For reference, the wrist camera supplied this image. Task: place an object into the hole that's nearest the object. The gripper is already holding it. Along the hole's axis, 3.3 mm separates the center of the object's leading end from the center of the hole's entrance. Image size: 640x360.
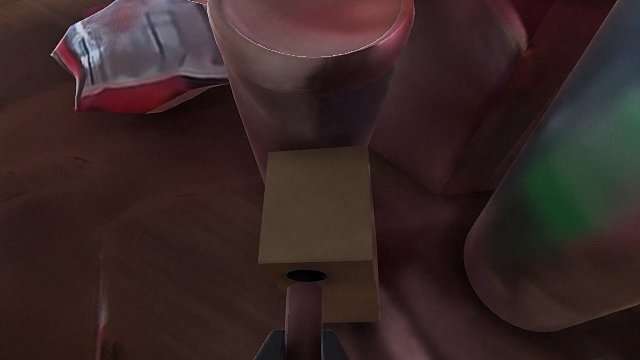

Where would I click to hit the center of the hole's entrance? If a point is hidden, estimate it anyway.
x=306, y=276

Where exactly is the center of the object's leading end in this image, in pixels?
x=304, y=289

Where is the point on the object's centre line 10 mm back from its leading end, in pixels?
x=303, y=325

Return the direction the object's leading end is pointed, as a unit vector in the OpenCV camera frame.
[0.01, -0.81, 0.58]

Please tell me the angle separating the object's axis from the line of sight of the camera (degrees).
69.0

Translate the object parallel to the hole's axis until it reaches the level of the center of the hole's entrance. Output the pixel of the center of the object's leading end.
x=305, y=277

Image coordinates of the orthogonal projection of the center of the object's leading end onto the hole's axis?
x=306, y=287

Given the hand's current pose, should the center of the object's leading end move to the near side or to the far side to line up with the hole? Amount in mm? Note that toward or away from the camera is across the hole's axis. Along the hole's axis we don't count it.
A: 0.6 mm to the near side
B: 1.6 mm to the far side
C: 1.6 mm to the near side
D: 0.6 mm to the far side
C

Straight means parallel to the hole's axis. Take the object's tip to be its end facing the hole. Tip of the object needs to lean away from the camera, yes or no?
No
